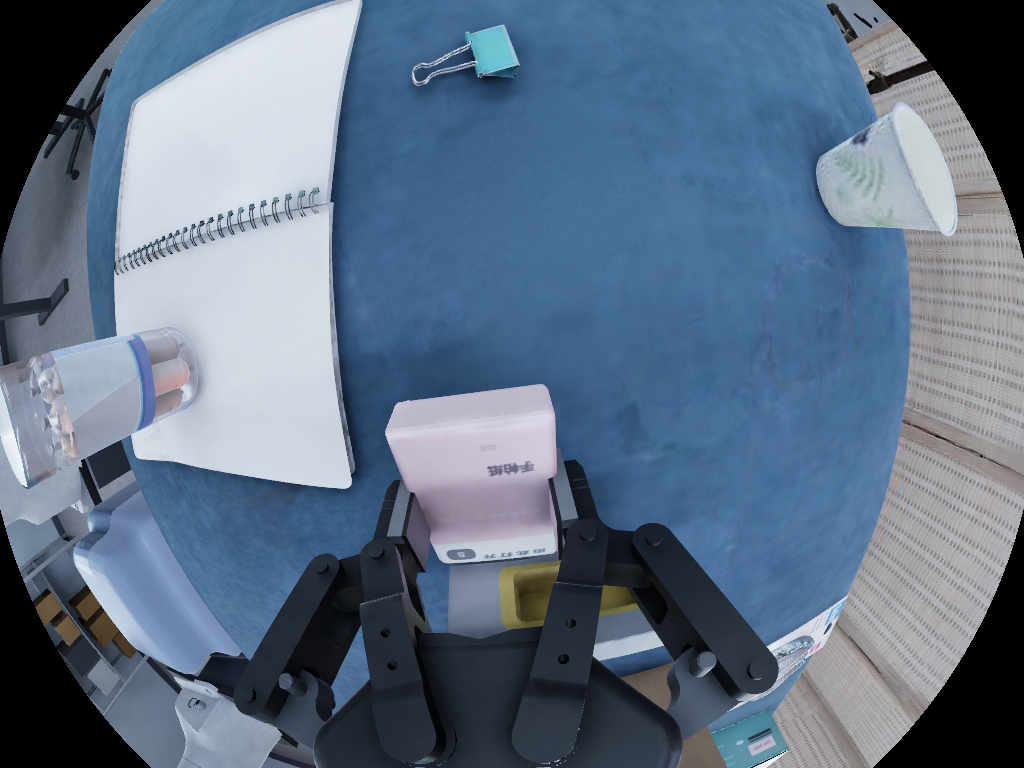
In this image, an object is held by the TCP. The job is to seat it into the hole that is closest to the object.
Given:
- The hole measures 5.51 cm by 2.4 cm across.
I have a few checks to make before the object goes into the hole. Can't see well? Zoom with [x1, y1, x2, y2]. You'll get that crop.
[270, 338, 700, 768]
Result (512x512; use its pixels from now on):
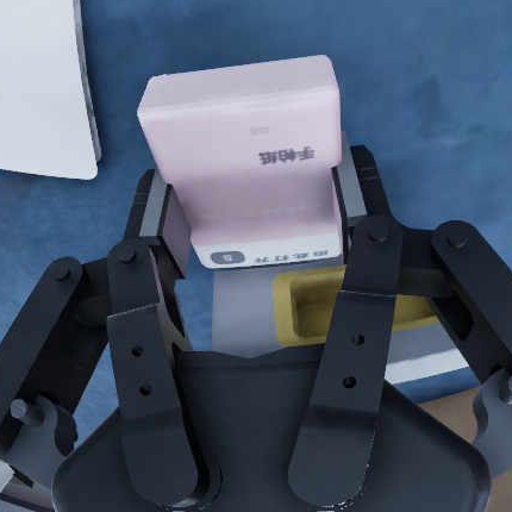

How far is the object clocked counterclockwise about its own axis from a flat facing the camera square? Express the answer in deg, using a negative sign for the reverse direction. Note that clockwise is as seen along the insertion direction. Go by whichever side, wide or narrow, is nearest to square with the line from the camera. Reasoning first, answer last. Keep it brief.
Across its leading end, its midline runs from (207, 248) to (339, 235)
Square to the camera, that would run from (207, 257) to (336, 227)
So it's rolled about 10° clockwise
Answer: -10

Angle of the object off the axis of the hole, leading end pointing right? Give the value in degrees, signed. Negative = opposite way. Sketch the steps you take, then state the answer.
Leading end at (272, 243)
50 mm back along its center line: (248, 148)
If it were straight, that would be at (249, 158)
The difference has a component of 0.3 px left
At about 3.32 px/mm, that's 0.3 / 3.32 = 0.1 mm
Its back end leans asin(0.1 / 50) = 0° that way
Answer: 0

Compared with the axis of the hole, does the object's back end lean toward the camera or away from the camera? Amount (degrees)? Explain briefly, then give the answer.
Leading end at (272, 243)
50 mm back along its center line: (248, 148)
If it were straight, that would be at (249, 158)
The difference has a component of 10.8 px away from the camera
At about 2.44 px/mm, that's 10.8 / 2.44 = 4.4 mm
Its back end leans asin(4.4 / 50) = 5° that way, so its leading end points toward the camera
Answer: 5° away

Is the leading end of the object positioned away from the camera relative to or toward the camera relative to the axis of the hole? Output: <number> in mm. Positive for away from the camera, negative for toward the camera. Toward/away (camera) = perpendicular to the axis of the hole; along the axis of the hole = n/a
+26.9

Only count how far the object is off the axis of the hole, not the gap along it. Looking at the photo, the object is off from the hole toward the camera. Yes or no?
No

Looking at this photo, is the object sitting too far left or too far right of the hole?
It's sitting too far left.

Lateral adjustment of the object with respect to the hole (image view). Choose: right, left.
Right

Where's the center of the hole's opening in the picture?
(370, 297)

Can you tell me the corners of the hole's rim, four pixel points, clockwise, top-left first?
(289, 278), (438, 253), (455, 310), (293, 339)

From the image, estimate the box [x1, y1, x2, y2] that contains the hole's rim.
[289, 253, 455, 339]

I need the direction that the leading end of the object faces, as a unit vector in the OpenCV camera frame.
[0.12, 0.86, 0.49]

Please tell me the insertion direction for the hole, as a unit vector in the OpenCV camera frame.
[0.11, 0.82, 0.57]

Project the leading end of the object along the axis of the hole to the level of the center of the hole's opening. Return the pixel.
(272, 245)
